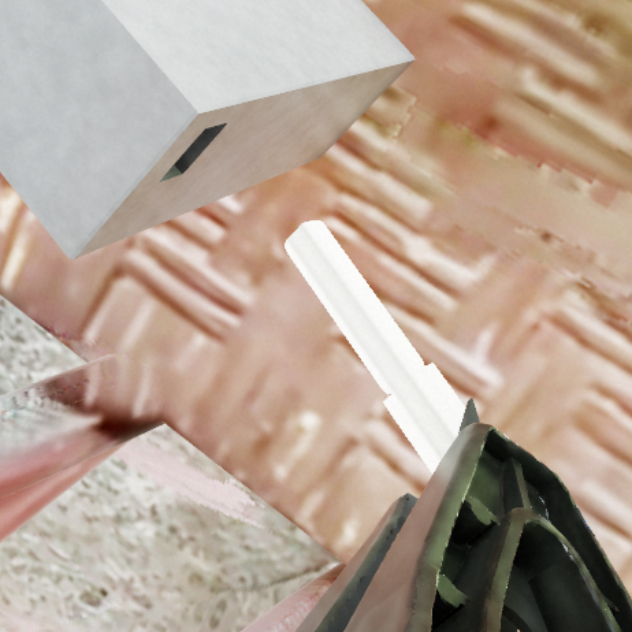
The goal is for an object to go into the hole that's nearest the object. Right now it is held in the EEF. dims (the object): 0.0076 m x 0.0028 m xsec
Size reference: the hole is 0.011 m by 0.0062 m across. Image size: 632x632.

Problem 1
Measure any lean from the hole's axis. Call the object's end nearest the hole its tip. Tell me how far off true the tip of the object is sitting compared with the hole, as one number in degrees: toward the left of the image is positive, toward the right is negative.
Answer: -5°
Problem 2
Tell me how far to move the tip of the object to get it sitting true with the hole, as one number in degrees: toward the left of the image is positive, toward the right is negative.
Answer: 5°
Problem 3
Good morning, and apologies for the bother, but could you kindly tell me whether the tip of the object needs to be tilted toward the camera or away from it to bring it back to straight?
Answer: Toward
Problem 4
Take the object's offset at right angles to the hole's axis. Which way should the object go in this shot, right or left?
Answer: It should go left.
